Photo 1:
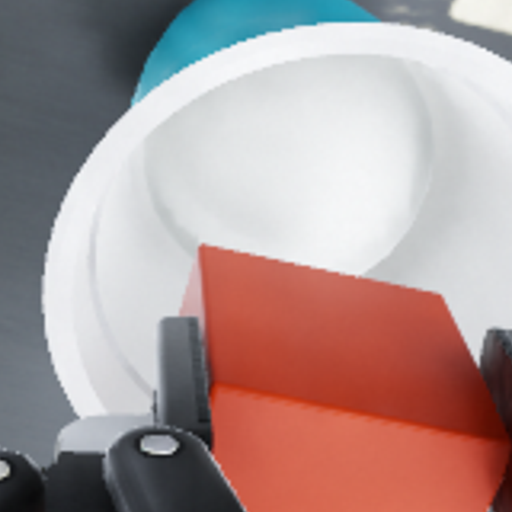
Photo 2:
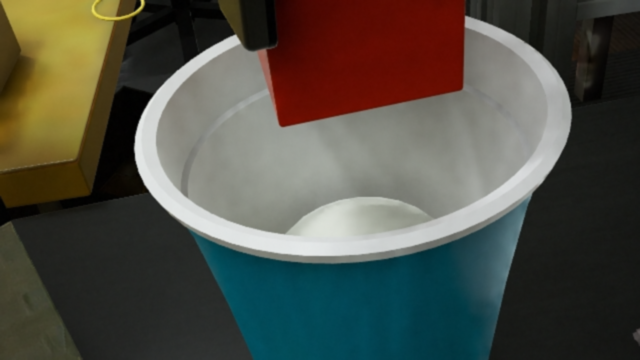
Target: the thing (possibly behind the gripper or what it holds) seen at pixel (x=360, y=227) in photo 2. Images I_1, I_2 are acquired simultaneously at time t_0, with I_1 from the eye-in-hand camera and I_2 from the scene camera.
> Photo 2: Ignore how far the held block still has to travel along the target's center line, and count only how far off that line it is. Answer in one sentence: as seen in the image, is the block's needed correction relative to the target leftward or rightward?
Its needed correction is leftward.
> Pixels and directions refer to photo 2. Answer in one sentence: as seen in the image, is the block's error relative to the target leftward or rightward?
Its error is rightward.
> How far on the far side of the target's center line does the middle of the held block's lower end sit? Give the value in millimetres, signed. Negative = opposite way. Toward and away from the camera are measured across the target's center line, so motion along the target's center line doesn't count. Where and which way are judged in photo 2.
15.5
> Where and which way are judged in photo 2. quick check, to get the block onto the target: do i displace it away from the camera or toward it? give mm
toward the camera, 15.5 mm
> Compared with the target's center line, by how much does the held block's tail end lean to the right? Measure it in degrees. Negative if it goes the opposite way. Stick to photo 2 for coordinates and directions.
0
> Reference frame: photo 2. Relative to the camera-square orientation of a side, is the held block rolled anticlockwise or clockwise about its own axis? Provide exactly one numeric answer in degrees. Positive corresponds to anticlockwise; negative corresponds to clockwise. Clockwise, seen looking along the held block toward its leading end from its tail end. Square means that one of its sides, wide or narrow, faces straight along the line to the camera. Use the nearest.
11
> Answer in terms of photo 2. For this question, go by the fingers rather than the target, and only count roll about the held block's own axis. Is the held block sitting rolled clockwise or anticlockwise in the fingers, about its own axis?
Clockwise
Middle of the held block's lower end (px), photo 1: (286, 371)
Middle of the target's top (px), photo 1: (304, 208)
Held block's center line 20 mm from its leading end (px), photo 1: (300, 438)
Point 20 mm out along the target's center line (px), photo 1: (318, 251)
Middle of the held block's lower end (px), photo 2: (350, 65)
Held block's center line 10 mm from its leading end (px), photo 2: (347, 29)
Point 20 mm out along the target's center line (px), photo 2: (354, 170)
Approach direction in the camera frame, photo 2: [0.11, 0.77, 0.63]
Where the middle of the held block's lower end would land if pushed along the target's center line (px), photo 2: (362, 190)
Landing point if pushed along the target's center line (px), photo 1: (263, 266)
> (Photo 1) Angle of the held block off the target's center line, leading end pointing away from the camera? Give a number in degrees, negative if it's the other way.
0
